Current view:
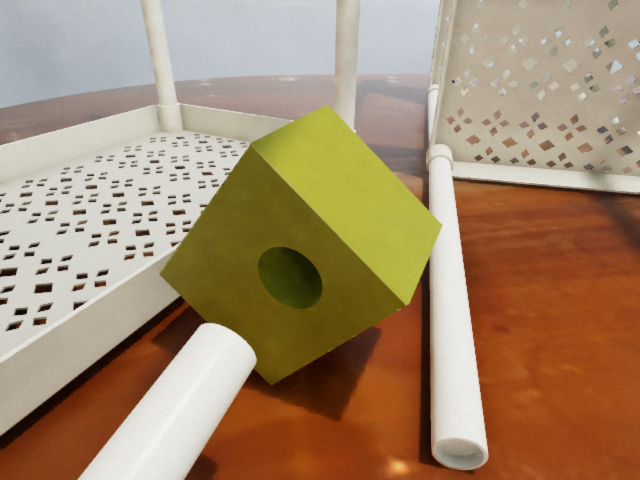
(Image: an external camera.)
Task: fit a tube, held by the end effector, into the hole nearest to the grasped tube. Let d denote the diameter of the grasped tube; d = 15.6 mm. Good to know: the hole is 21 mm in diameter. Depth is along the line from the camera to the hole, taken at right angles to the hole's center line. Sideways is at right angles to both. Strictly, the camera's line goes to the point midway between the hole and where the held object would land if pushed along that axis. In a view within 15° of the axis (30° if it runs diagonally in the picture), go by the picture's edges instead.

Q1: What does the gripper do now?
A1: Swing the tube's back end 6° left and 8° closer to the camera, pivoting on its leading end. Then push it straight in.
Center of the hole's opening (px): [289, 278]
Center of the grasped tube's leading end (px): [227, 345]
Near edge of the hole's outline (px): [307, 258]
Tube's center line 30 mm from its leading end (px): [136, 475]
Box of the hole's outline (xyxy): [258, 246, 322, 308]
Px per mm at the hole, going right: 3.5
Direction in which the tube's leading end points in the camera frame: [0.40, -0.61, 0.68]
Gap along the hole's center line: 29.1 mm
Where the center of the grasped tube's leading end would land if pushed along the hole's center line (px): [288, 278]
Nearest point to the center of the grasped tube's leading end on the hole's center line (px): [229, 346]
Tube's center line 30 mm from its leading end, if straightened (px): [125, 459]
